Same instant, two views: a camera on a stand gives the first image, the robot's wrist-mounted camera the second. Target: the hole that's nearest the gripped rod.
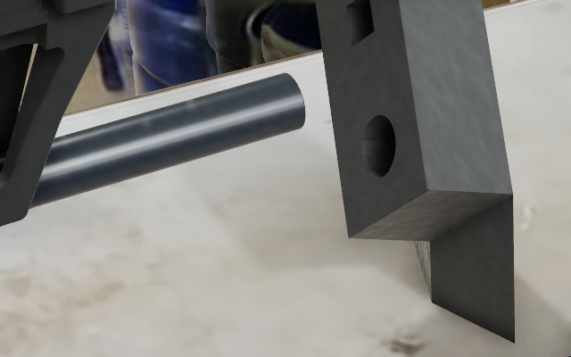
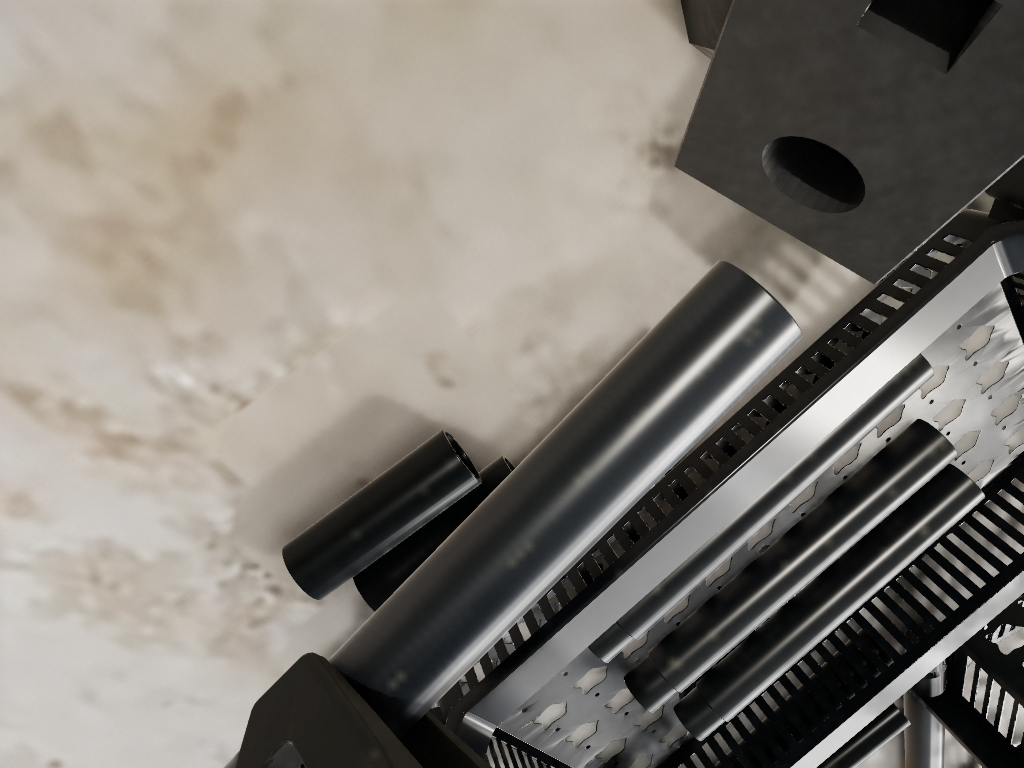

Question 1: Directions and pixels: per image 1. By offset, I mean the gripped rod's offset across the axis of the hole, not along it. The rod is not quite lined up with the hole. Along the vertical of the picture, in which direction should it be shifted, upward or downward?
Downward
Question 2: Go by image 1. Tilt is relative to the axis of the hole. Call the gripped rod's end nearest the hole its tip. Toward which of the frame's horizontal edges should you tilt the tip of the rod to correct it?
Toward the bottom edge
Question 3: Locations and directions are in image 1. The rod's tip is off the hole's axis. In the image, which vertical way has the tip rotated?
Up
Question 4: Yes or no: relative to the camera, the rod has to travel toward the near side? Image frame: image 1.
Yes
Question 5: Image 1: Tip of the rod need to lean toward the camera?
No
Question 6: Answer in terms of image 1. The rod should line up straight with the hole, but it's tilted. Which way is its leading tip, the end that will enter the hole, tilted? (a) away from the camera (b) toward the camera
b
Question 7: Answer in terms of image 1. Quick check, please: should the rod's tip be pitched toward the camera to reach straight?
No
